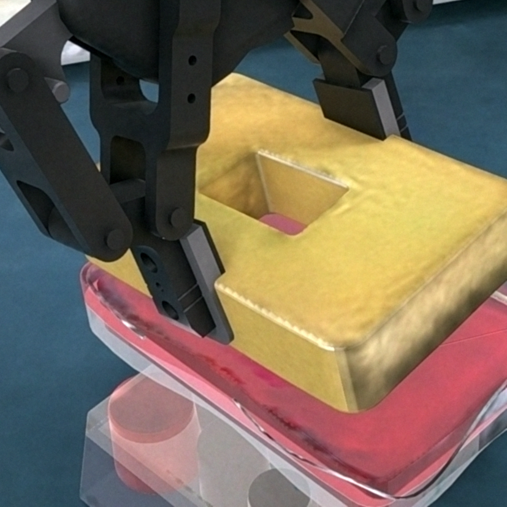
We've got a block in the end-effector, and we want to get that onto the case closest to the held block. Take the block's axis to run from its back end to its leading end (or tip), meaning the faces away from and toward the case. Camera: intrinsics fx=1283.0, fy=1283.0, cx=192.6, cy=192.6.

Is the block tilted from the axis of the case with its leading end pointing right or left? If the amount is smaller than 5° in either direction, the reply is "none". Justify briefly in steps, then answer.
Leading end at [291, 255]
20 mm back along its center line: [278, 202]
If it were straight, that would be at [288, 201]
The difference has a component of 9.5 px left
At about 3.64 px/mm, that's 9.5 / 3.64 = 2.6 mm
Its back end leans asin(2.6 / 20) = 7° that way, so its leading end points right
Answer: Right
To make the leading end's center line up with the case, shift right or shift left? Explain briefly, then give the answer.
Leading end at [291, 255], case at [307, 291]
Gap along the axis ≈ 10.6 mm
Pushed straight on, it lands at [293, 283]
Its miss has a component of 12.9 px left
Scale that way ≈ 3.47 px/mm
Offset = 12.9 / 3.47 = 3.7 mm
Answer: Right
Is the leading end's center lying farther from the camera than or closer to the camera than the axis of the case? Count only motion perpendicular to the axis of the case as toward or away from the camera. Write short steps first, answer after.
Leading end at [291, 255], case at [307, 291]
Gap along the axis ≈ 10.6 mm
Pushed straight on, it lands at [293, 283]
Its miss has a component of 9.3 px farther from the camera
Scale that way ≈ 2.36 px/mm
Offset = 9.3 / 2.36 = 3.9 mm
Answer: Farther
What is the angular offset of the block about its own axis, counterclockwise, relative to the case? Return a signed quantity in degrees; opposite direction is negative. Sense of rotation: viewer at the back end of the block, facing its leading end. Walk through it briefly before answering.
Across its leading end, its midline runs from [202, 331] to [374, 185]
Matched to the case, that would run from [202, 332] to [373, 185]
So it's rolled about 0°
Answer: 0
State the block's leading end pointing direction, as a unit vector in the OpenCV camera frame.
[0.23, 0.76, 0.61]
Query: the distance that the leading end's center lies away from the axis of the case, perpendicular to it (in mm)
5.4 mm
